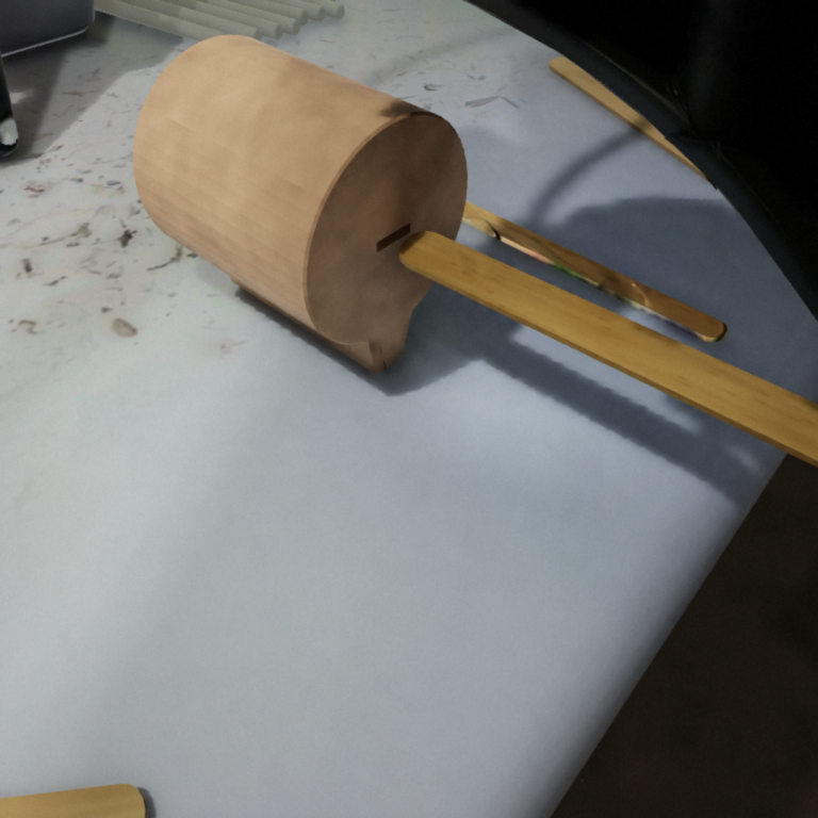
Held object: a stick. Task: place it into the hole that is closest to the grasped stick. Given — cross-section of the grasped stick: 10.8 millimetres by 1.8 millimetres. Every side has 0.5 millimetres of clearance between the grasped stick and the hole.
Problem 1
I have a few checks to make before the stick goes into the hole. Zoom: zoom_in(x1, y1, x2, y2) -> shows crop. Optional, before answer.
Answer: zoom_in(310, 150, 520, 360)
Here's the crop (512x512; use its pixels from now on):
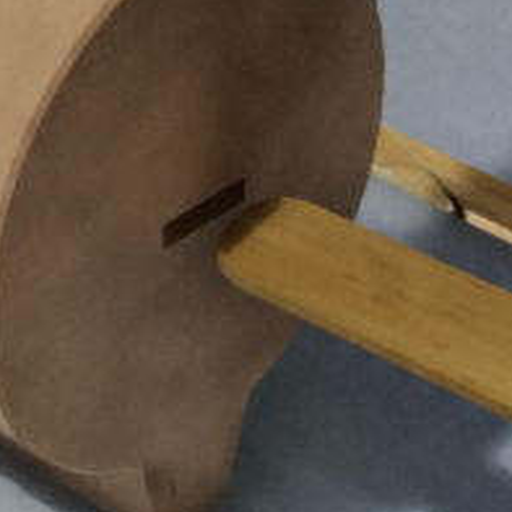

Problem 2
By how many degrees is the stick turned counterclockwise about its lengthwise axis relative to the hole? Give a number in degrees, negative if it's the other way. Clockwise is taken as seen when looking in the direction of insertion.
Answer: 15

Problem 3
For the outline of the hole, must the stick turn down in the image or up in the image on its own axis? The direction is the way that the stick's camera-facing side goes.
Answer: up

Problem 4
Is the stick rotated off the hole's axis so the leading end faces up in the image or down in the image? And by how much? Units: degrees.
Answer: 2° down

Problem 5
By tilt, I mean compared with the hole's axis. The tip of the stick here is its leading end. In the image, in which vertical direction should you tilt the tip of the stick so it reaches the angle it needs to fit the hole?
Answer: Up

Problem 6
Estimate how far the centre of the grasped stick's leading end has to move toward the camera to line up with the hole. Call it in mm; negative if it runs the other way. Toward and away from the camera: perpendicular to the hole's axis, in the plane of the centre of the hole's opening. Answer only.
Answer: 0

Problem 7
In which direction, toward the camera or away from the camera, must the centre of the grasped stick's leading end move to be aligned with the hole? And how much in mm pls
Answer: 0 mm
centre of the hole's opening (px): (204, 212)
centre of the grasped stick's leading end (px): (233, 225)
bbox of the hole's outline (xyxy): [163, 176, 245, 250]
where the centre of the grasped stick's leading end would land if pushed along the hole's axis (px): (207, 212)
